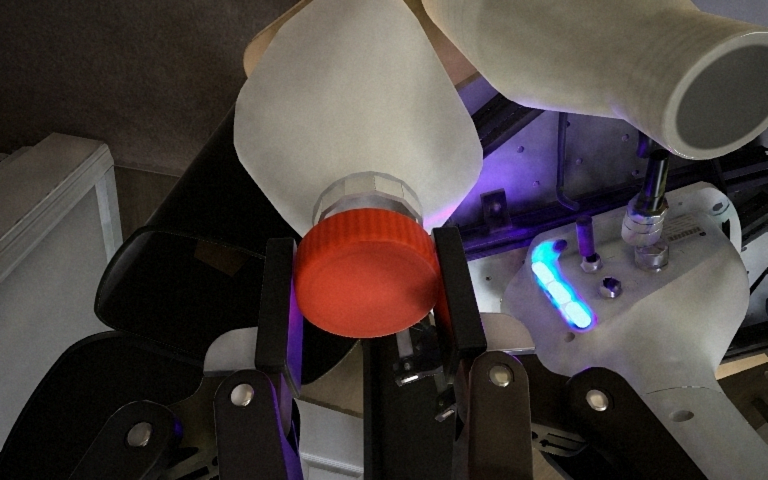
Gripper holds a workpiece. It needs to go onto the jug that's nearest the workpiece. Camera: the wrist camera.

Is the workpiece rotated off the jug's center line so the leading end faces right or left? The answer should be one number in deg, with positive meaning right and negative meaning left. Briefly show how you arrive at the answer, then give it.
Leading end at (366, 261)
10 mm back along its center line: (367, 286)
If it were straight, that would be at (367, 284)
The difference has a component of 0.4 px right
At about 3.73 px/mm, that's 0.4 / 3.73 = 0.1 mm
Its tail end leans asin(0.1 / 10) = 1° that way, so its leading end points left
Answer: -1
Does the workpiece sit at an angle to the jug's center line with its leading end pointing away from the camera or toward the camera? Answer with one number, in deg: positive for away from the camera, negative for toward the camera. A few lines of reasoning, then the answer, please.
If it were straight, the workpiece would be seen about 39° from end-on
It's seen about 44° from end-on
Its tail end leans 44 - 39 = 5° away from the camera, so its leading end points toward the camera
Answer: -5
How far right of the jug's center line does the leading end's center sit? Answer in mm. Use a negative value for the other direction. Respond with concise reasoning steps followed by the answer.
Leading end at (366, 261), jug at (370, 239)
Gap along the axis ≈ 10.3 mm
Pushed straight on, it lands at (364, 239)
Its miss has a component of 5.4 px left
Scale that way ≈ 3.27 px/mm
Offset = 5.4 / 3.27 = 1.7 mm
Answer: -1.7
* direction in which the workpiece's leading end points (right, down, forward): [-0.08, -0.66, 0.75]
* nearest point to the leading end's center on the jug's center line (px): (371, 260)
